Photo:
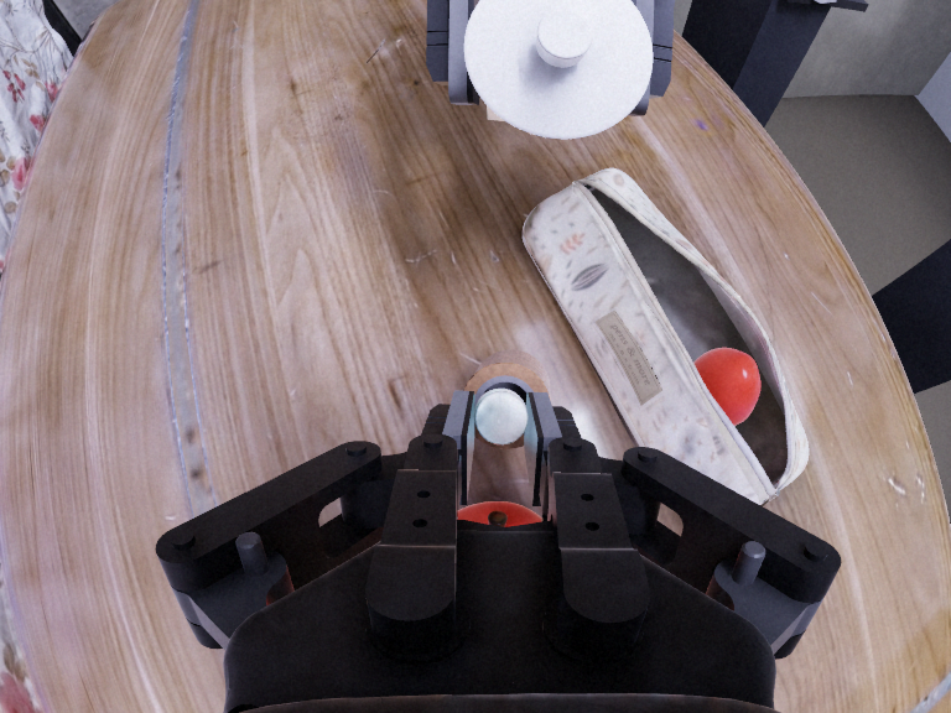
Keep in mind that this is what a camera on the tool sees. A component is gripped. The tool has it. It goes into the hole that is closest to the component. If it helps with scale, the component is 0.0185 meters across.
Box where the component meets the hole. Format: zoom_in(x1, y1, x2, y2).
zoom_in(440, 330, 570, 460)
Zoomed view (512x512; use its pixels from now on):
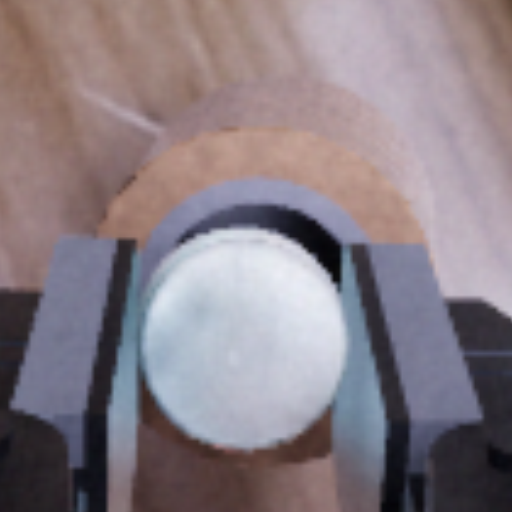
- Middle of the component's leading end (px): (240, 332)
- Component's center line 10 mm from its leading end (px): (242, 339)
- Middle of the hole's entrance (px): (259, 302)
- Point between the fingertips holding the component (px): (238, 378)
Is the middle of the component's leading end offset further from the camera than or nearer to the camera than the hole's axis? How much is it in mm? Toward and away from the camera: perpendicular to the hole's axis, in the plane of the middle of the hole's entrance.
1.4 mm nearer
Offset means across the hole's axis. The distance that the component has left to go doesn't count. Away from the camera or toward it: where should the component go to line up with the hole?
Away from it
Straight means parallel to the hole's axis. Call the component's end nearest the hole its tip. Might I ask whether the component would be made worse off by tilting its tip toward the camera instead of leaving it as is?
No
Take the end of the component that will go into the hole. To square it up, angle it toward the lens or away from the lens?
Toward the lens
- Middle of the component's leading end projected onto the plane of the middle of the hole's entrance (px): (255, 286)
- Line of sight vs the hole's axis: 17 deg
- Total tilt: 15 deg
